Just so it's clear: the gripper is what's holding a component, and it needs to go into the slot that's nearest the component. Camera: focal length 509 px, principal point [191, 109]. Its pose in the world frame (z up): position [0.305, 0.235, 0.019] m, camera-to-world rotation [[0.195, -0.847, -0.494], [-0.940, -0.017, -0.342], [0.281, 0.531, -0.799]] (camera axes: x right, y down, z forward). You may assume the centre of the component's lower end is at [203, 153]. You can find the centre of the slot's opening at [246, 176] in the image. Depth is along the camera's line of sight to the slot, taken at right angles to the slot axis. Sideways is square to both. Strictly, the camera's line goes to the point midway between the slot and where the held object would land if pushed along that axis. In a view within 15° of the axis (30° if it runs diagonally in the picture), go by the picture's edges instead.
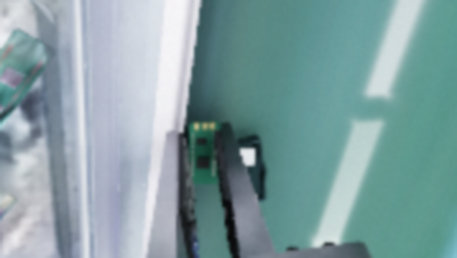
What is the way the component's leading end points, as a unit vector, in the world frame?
[0.08, -0.22, -0.97]
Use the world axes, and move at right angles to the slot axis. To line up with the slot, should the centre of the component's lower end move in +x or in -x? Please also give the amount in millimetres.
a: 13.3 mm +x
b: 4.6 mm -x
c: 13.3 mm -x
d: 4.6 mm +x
c
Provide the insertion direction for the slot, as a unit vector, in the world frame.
[0.00, 0.00, -1.00]
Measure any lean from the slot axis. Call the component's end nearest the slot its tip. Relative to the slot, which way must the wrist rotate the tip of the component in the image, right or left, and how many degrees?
Left, 13 degrees
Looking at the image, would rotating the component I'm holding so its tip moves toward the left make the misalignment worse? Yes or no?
No
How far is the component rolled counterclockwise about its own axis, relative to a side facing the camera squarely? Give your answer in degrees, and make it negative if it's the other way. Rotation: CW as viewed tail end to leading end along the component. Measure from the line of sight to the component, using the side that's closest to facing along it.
-6
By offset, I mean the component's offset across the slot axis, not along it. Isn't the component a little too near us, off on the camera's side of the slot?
Yes
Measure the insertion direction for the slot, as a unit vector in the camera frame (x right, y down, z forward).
[-0.28, -0.53, 0.80]
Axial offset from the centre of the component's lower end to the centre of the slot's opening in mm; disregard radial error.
2.0 mm
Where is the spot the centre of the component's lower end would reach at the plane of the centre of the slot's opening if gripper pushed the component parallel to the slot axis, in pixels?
[202, 149]
